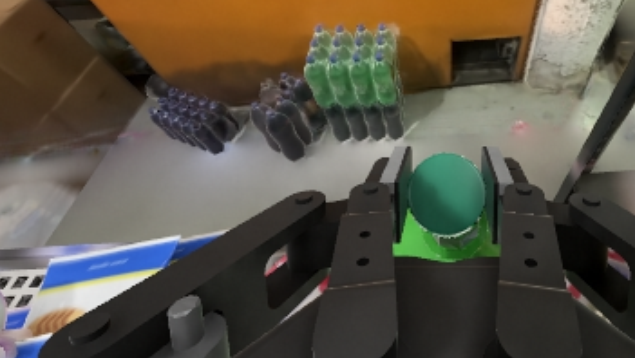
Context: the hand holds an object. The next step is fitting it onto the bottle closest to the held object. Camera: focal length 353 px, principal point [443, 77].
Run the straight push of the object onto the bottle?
Not yet. Tilt the object's upper end 17° to the far side, pivoting on its lower end. Shift the object 3.3 mm right and 2.3 mm to the far side. Then slide it straight on.
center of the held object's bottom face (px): [446, 197]
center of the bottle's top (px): [454, 212]
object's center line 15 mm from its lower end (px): [446, 192]
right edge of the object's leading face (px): [484, 196]
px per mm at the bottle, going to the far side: 2.1
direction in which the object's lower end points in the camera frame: [0.01, 0.43, 0.91]
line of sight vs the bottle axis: 22°
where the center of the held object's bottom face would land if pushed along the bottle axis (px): [447, 217]
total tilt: 17°
